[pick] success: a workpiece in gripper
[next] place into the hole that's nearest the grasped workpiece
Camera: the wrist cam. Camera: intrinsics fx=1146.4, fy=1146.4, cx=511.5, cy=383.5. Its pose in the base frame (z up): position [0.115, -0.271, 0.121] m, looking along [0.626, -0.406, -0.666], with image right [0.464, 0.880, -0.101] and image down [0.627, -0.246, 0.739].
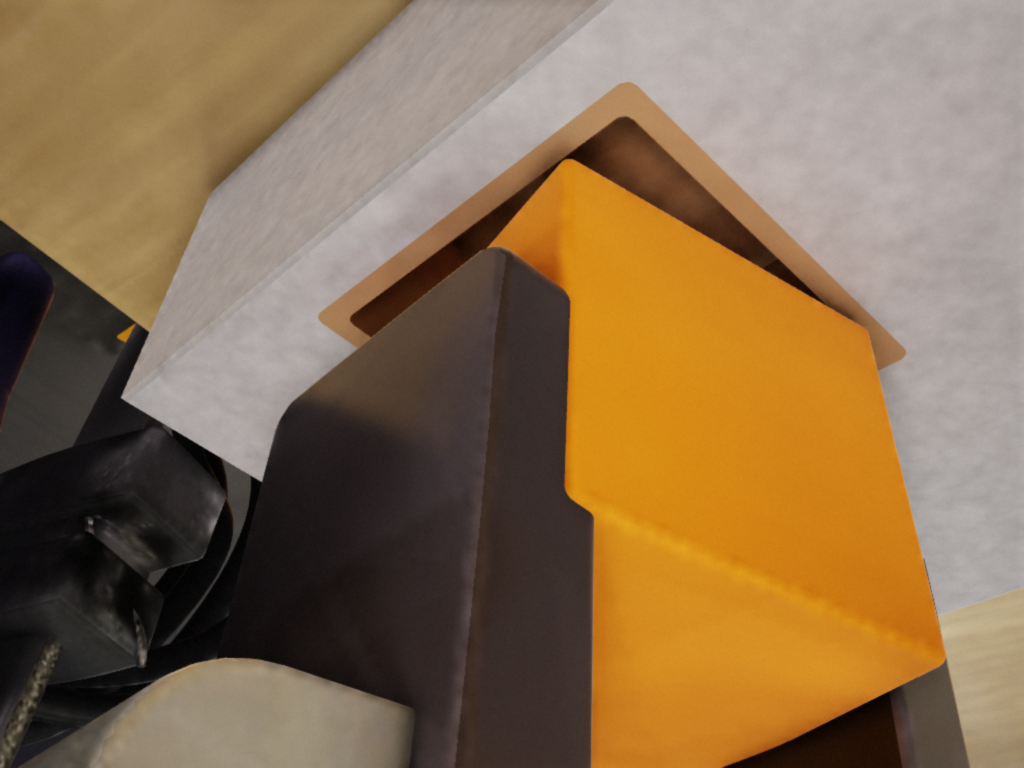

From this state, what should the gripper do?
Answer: Tilt the workpiece's rear end 3.6° left, pivoting on its leading end. Twist it 11.1° clockwise, as seen from its rear end. Then guide it straight in.

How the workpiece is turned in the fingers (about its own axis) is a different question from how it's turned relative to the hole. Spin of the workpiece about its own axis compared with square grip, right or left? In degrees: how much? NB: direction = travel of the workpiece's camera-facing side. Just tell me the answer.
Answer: 9.2° left

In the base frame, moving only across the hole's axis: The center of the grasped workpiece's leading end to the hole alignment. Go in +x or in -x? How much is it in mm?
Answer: 0 mm

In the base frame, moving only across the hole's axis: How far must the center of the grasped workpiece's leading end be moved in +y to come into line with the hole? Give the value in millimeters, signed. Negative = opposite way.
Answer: 0

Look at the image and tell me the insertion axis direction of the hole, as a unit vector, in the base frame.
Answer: [0.00, 0.00, -1.00]

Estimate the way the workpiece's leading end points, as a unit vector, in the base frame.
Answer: [-0.02, -0.06, -1.00]

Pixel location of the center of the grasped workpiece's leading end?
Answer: [607, 358]

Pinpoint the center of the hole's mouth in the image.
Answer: [606, 335]

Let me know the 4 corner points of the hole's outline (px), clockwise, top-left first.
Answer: [345, 319], [625, 111], [876, 352], [592, 494]

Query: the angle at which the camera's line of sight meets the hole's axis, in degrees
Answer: 45.4

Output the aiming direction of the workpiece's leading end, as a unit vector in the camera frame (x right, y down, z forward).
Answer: [0.04, -0.74, 0.67]

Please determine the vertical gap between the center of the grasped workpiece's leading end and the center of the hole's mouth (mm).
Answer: 2

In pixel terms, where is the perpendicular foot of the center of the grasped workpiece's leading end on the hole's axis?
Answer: [604, 355]

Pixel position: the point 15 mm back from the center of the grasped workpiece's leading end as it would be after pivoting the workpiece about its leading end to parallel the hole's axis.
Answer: [596, 529]

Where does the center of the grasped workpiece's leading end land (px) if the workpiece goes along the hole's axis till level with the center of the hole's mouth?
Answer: [608, 338]
